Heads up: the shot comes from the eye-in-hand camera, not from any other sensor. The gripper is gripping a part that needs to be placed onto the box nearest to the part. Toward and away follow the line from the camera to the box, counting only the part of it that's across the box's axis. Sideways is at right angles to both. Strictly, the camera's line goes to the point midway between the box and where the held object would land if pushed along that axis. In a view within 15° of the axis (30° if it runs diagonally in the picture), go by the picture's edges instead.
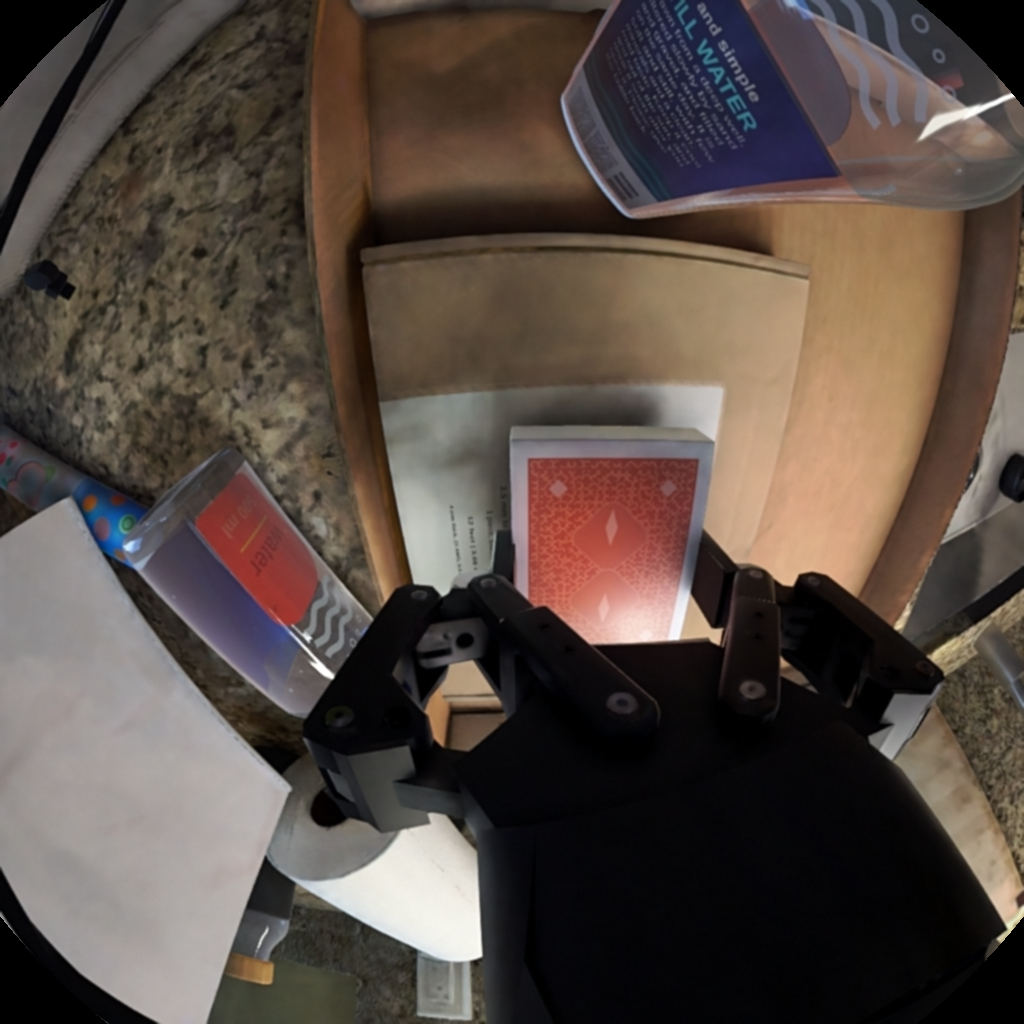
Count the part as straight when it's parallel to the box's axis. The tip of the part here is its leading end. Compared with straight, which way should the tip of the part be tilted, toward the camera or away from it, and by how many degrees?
Toward the camera, 10°
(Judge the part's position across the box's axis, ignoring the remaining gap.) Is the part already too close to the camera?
Yes
